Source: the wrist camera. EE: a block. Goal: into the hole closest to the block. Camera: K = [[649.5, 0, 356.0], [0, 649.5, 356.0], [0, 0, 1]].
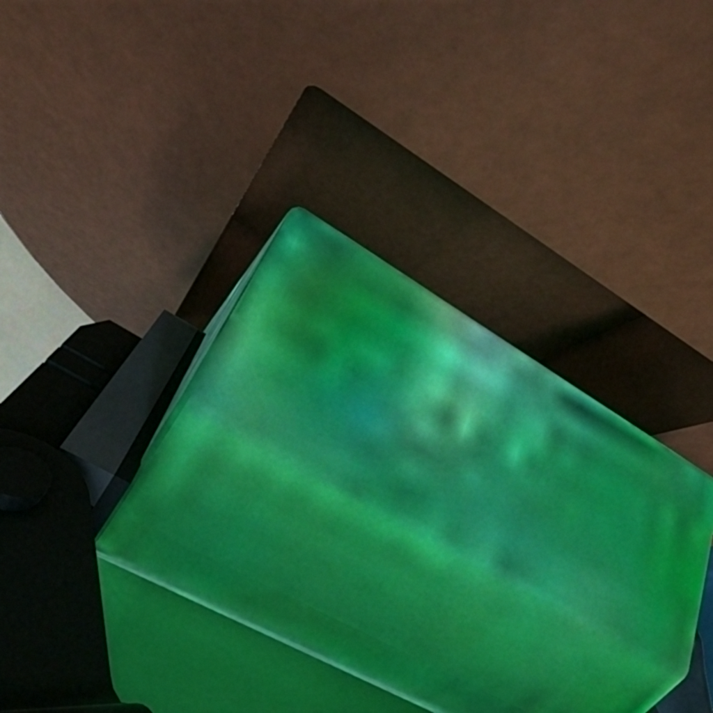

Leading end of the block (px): (407,402)
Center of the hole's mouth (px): (417,353)
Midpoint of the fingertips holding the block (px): (352,489)
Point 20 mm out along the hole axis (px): (373,478)
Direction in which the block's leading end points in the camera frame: [0.39, -0.83, 0.40]
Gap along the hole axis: 4.2 mm
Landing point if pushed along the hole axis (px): (415,379)

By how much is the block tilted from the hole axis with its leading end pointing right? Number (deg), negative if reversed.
3

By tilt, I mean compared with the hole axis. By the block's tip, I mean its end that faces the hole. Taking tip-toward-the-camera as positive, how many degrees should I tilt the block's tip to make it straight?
-3 degrees

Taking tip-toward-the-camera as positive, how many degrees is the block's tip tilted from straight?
3 degrees

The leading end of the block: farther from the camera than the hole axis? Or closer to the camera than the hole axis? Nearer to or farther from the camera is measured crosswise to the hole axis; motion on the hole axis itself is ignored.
Farther

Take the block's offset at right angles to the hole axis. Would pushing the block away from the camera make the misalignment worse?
Yes

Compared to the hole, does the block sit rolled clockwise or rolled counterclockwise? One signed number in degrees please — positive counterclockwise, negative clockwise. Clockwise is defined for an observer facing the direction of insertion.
1

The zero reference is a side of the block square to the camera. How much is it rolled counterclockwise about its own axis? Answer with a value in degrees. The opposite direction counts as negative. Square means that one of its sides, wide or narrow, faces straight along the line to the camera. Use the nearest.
-21
